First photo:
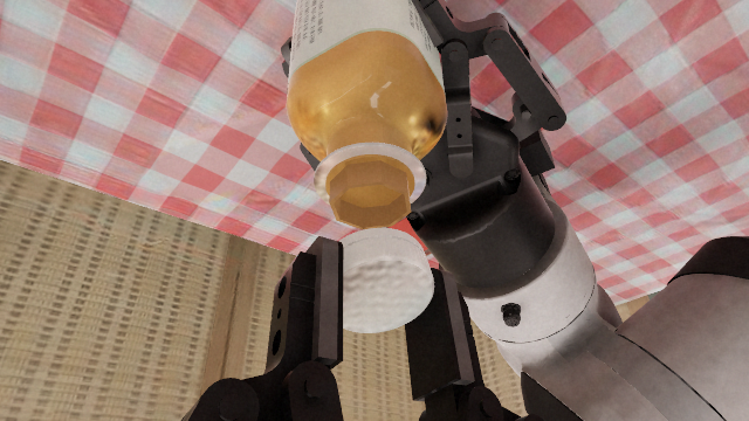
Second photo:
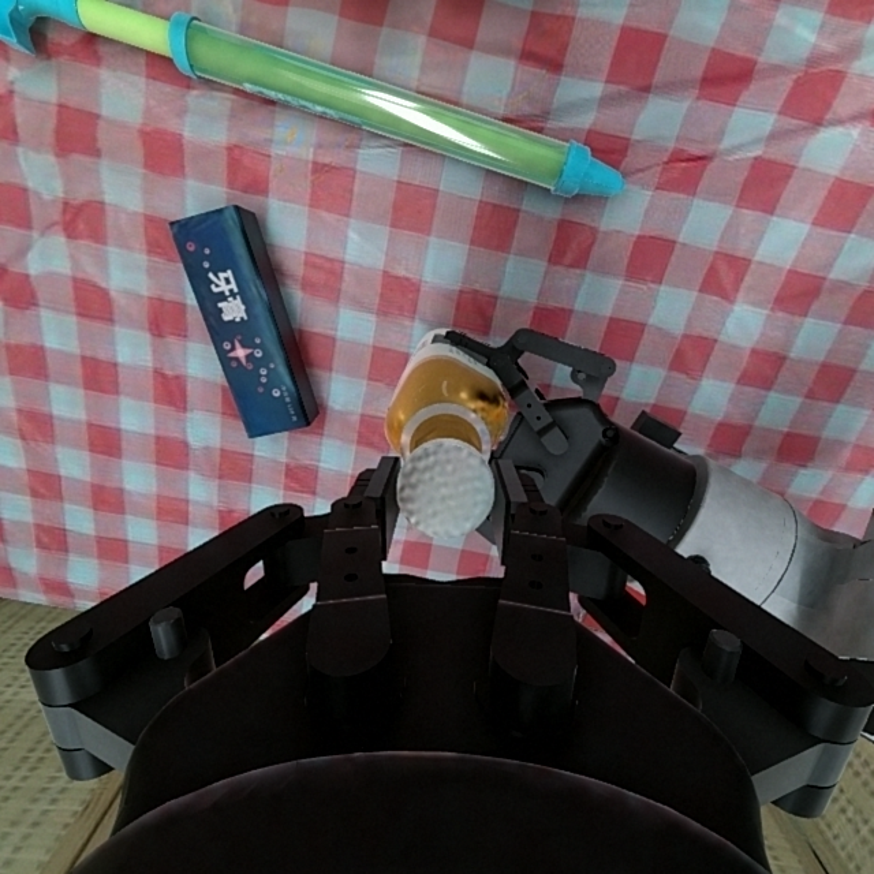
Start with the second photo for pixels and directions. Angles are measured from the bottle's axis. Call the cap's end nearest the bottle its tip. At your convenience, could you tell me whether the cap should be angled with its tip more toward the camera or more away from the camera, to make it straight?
Toward
